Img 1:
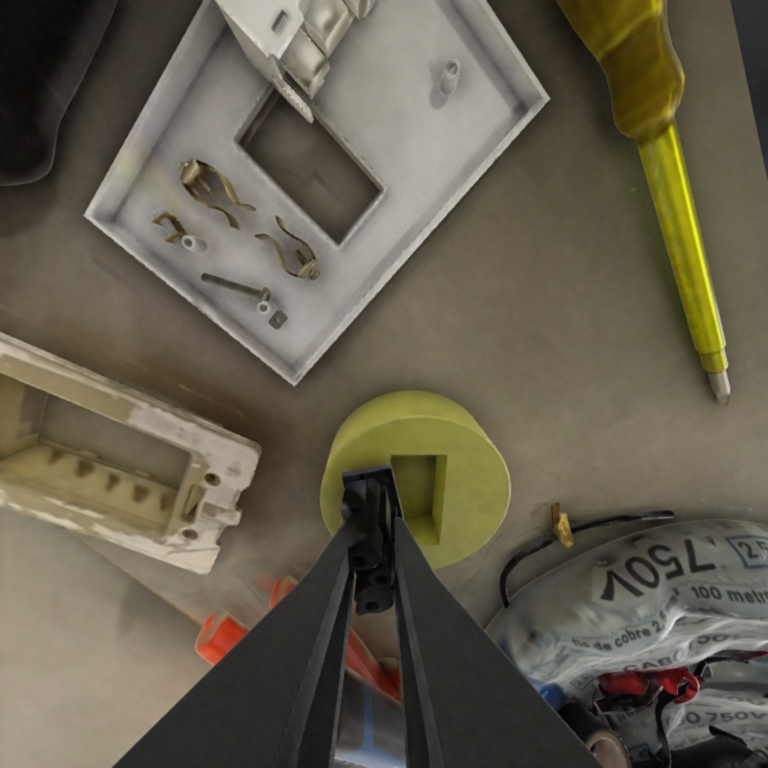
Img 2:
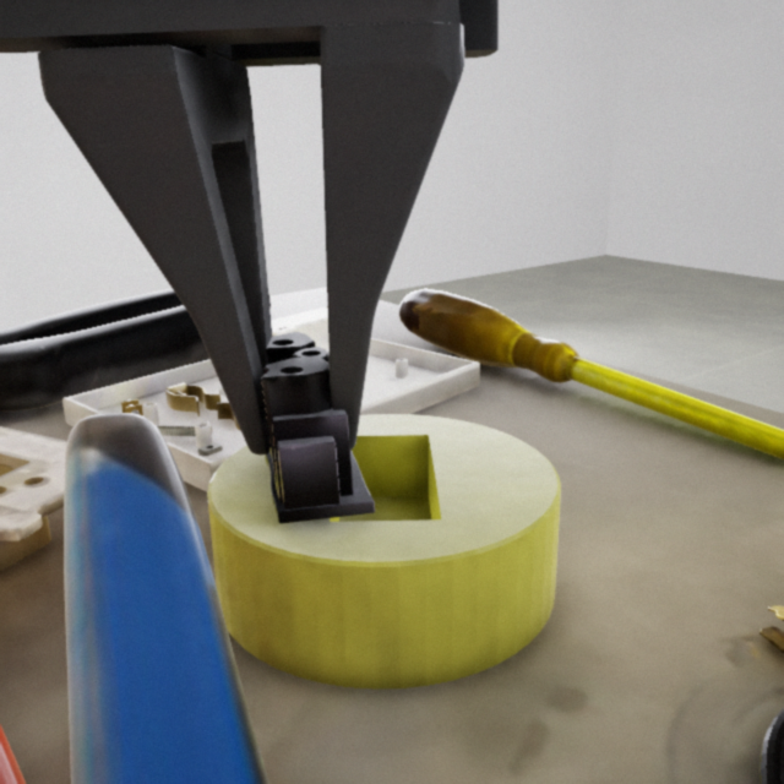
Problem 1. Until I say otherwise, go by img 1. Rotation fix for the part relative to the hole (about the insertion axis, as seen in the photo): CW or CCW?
CW
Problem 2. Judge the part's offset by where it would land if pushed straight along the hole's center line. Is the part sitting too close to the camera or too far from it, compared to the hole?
Too far
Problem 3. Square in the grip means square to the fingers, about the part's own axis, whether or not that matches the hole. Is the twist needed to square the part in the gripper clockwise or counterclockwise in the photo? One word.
clockwise
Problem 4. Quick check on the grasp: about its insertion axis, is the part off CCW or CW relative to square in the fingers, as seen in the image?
CCW
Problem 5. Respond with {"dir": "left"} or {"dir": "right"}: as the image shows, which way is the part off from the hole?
{"dir": "left"}
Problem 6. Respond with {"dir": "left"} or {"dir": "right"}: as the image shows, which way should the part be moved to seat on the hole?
{"dir": "right"}
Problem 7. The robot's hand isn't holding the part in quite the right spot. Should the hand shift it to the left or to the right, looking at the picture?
It should shift it to the right.
